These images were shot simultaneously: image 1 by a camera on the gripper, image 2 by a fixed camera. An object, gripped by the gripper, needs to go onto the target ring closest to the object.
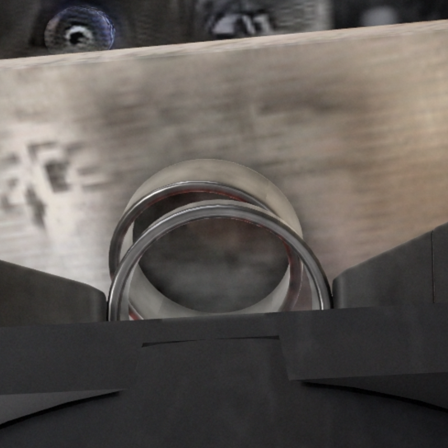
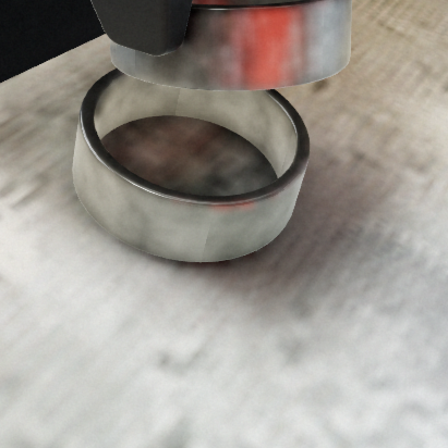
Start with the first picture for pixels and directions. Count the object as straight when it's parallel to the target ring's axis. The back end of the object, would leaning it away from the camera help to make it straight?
Yes
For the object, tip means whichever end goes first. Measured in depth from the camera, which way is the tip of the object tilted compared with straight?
Away from the camera
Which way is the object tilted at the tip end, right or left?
Left
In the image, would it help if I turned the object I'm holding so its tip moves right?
Yes
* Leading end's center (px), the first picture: [219, 304]
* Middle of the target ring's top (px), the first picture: [203, 271]
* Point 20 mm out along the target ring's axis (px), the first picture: [187, 327]
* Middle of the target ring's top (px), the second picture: [197, 121]
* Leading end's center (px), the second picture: [230, 56]
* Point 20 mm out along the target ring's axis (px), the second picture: [220, 18]
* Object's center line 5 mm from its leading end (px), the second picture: [230, 25]
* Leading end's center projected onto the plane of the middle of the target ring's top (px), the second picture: [217, 112]
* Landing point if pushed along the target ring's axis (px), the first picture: [226, 273]
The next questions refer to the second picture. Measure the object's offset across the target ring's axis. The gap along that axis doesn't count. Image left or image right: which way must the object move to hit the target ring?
Image left
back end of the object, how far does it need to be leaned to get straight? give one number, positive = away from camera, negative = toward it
-17.1°
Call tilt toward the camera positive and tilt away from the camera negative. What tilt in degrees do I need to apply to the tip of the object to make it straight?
-17.1°
